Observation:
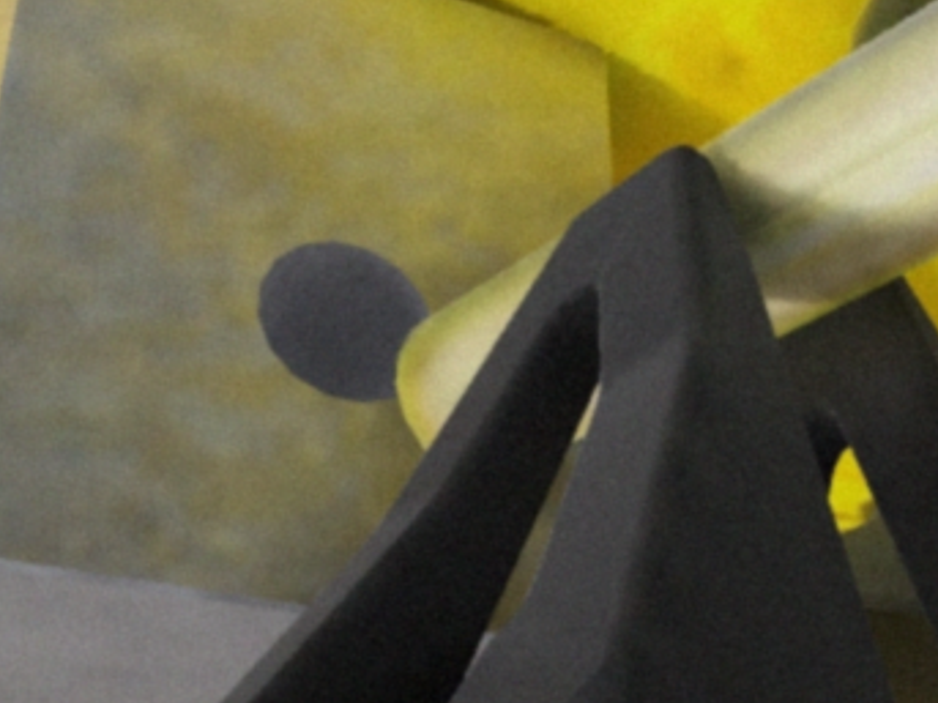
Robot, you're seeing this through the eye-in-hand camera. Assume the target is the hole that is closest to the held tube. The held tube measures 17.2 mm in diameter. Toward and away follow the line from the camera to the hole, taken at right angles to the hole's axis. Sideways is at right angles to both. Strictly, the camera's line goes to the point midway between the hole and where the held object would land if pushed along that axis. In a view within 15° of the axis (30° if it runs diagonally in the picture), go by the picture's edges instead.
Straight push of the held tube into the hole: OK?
No. Swing the held tube's rear end 12.7° to the left, pivoting on its leading end. Move the held tube 14.1 mm to the left and 5.6 mm away from the viewer. Then push it straight in.
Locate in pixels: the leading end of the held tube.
(466, 396)
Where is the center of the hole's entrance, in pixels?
(348, 319)
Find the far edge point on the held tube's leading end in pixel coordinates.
(506, 343)
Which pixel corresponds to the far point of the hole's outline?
(396, 265)
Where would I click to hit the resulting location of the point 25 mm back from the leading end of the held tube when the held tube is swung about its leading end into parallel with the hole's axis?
(583, 264)
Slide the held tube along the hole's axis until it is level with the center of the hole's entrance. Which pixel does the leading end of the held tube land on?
(429, 438)
